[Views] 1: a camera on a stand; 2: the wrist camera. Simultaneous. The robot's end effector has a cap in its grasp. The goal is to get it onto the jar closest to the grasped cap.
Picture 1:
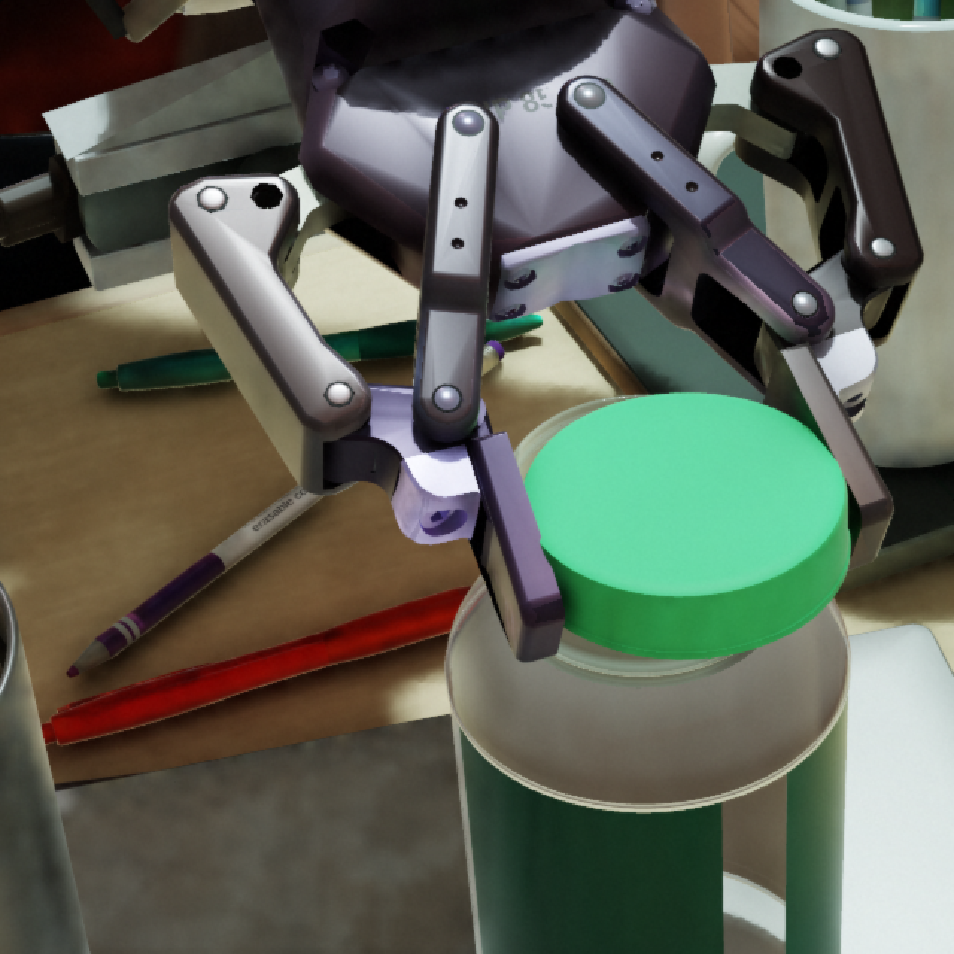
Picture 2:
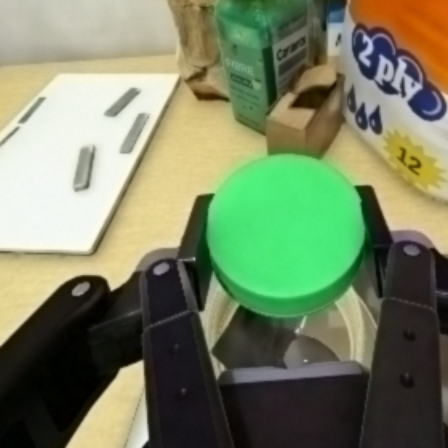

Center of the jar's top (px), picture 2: (284, 316)
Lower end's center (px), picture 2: (286, 232)
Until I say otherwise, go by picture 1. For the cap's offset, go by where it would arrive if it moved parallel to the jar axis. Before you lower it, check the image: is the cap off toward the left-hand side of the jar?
No
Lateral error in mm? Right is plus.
8 mm
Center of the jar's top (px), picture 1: (639, 476)
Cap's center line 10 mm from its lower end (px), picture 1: (683, 504)
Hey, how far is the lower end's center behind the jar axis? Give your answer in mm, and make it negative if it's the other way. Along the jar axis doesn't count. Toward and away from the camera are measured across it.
-26
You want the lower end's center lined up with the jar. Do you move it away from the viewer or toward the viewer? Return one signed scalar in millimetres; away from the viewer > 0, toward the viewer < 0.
26
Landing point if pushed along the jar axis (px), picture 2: (287, 239)
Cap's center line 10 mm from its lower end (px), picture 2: (285, 218)
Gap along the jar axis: 5 mm
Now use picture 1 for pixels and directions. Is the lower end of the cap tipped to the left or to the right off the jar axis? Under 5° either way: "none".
none
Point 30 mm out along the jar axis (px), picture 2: (279, 276)
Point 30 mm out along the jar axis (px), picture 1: (635, 349)
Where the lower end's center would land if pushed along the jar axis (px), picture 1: (684, 567)
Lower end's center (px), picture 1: (684, 547)
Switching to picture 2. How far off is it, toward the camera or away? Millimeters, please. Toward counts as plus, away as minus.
-27 mm
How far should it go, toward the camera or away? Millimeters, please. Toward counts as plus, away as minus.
+27 mm
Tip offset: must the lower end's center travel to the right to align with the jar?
No
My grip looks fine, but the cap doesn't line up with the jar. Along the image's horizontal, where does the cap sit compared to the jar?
To the right of it.
